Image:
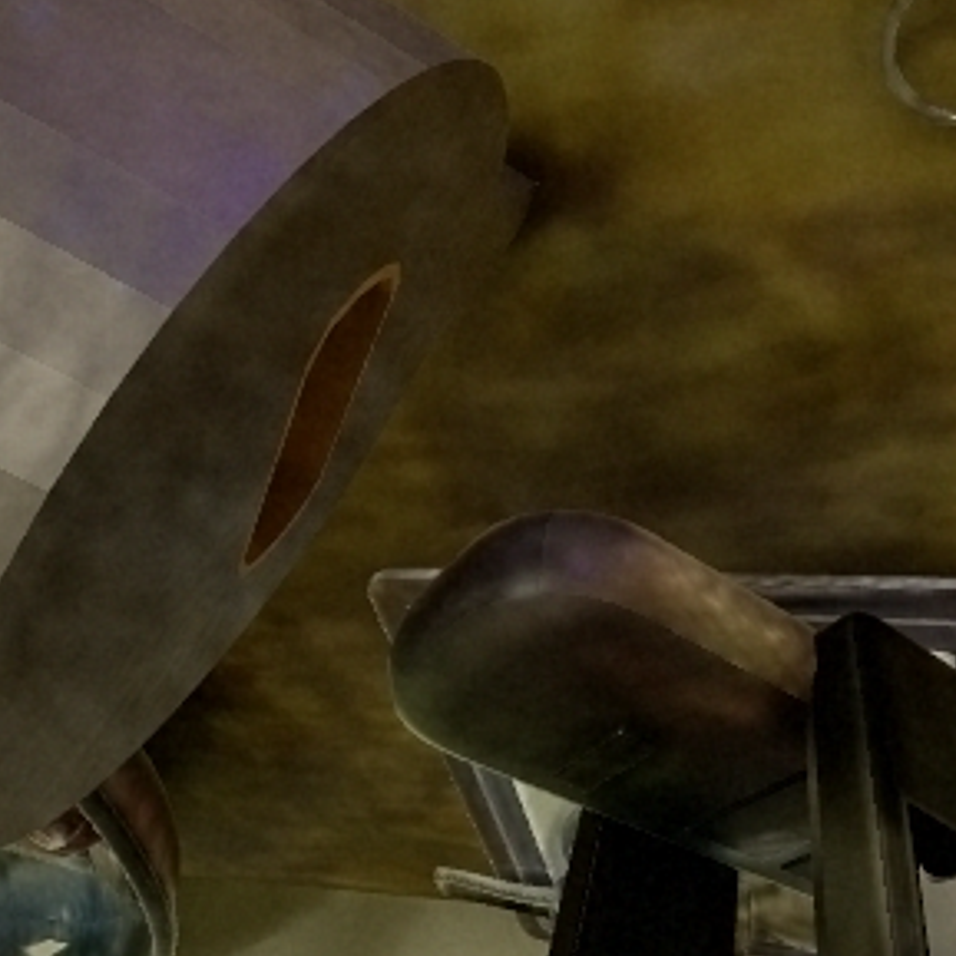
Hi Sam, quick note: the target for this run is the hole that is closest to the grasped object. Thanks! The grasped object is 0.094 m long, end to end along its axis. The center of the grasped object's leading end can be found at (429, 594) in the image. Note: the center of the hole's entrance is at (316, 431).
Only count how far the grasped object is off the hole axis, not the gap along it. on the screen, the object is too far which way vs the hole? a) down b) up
a

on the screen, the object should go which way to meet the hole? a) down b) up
b

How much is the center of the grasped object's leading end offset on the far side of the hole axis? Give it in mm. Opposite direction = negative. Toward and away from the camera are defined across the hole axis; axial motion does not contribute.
-7.5

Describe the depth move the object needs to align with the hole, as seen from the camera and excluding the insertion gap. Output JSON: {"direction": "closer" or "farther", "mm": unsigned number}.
{"direction": "farther", "mm": 7.5}

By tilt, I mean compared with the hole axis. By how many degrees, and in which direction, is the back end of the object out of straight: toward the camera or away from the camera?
13.8°, away from the camera

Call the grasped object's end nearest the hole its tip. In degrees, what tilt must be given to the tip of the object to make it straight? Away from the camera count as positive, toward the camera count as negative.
+13.8°

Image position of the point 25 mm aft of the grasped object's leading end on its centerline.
(631, 691)

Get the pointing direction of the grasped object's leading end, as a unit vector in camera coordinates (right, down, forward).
[-0.78, -0.52, -0.35]

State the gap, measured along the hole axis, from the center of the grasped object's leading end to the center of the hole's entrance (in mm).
18.9

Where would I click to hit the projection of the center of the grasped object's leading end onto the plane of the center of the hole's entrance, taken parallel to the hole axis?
(247, 501)
